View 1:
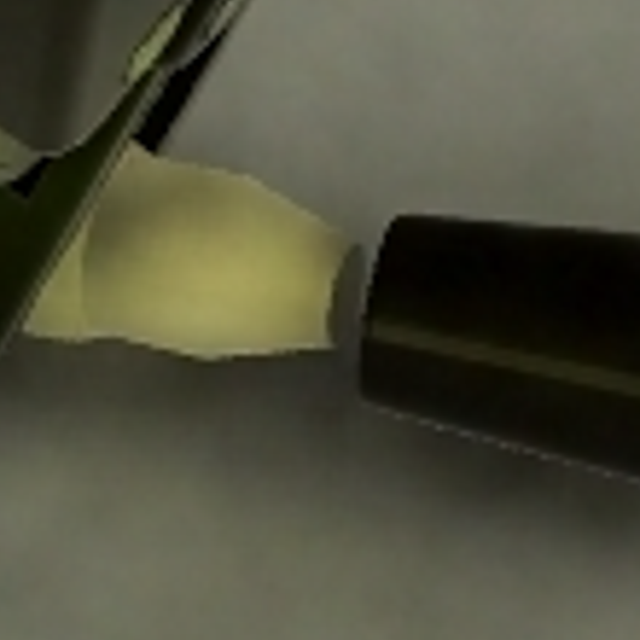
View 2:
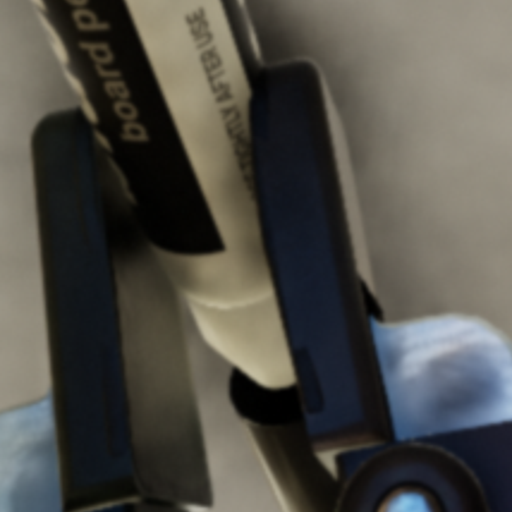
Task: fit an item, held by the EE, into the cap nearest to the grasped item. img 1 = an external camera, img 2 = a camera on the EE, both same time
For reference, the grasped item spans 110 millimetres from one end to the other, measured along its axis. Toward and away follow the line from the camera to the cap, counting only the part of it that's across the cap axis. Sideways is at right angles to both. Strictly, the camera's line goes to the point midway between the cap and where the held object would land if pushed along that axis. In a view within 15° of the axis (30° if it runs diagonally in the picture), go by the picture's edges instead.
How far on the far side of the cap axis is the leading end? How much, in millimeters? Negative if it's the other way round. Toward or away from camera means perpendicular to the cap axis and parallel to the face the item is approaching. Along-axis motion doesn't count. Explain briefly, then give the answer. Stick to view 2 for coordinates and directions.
View 2: leading end at (282, 359), cap at (287, 375)
View 1: leading end at (346, 294), cap at (388, 310)
Let g be the gap along the axis, d the offset away from view 2's camera, and s the offset to the right in view 2
s ≈ 0.4 mm
In view 2 it looks 1.9 mm out along the axis: 0.66 g + 0.75 d = 1.9
In view 1 it looks 3.3 mm out along the axis: 0.98 g - 0.05 d - 0.18 s = 3.3
Solving: g = 3.4 mm, d = -0.5 mm
Answer: -0.5
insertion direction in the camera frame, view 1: [0.97, 0.15, -0.18]
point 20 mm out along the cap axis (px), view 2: (228, 270)
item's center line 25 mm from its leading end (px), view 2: (225, 215)
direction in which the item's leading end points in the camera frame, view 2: [0.17, 0.73, 0.66]
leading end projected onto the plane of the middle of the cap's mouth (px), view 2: (291, 376)
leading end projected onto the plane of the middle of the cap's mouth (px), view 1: (390, 302)
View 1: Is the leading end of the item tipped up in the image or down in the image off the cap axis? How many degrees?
3 degrees down
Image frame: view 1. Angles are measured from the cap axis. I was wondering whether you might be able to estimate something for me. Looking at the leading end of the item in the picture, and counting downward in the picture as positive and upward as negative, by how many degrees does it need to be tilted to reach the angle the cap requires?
-3°
